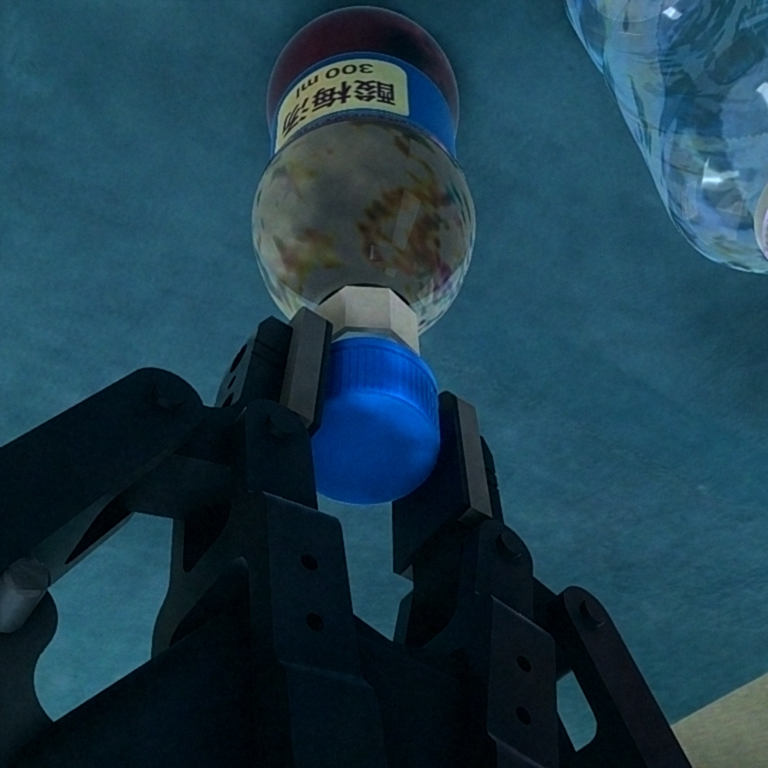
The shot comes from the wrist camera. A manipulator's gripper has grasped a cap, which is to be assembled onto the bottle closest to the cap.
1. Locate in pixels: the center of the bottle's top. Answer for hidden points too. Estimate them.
(364, 369)

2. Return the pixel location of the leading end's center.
(364, 397)

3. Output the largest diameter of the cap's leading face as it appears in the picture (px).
146

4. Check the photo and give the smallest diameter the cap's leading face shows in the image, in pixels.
117

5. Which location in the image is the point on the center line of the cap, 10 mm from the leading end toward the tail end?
(364, 427)

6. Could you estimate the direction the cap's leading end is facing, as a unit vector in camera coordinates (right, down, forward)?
[-0.01, -0.58, 0.82]

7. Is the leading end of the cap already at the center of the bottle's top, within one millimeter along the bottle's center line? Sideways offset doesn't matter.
no

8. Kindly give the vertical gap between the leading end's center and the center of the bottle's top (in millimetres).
11.0

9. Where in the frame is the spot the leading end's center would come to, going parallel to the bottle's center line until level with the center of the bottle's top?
(364, 363)

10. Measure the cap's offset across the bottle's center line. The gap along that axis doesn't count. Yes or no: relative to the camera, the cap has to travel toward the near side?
No

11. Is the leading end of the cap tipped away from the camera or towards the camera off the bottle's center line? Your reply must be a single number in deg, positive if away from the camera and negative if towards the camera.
6
